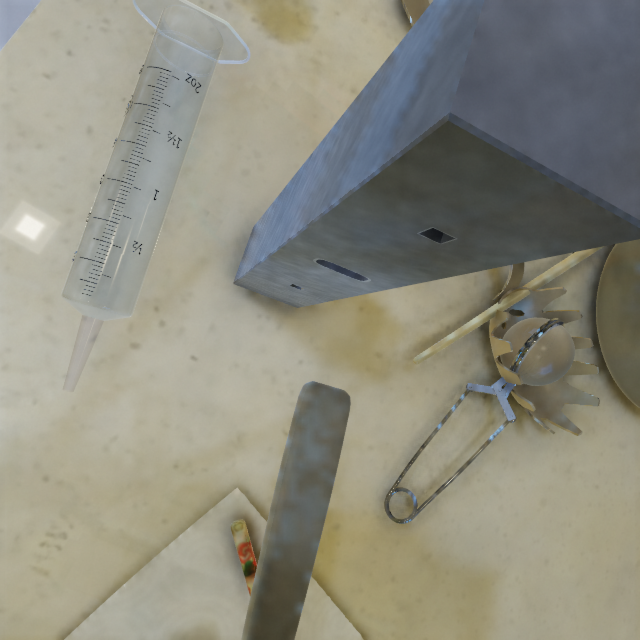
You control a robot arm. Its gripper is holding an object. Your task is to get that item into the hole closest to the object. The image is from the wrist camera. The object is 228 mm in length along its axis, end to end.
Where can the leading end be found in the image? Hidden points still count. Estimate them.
(328, 385)
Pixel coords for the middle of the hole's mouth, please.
(342, 270)
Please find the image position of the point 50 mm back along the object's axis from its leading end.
(279, 587)
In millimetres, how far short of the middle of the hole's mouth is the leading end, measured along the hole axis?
34.3 mm
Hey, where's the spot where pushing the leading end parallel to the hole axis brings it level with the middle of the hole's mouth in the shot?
(366, 267)
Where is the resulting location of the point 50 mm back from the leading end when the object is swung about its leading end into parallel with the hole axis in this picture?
(268, 574)
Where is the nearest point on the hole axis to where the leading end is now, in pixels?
(306, 378)
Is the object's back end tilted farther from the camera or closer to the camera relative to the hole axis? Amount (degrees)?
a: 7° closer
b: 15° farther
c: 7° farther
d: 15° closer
a
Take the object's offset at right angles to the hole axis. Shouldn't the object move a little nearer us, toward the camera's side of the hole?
No
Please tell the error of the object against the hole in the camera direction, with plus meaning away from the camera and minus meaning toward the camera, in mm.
-11.2 mm
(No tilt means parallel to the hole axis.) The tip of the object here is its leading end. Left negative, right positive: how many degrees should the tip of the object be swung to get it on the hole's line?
4°
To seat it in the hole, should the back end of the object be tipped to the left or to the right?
left
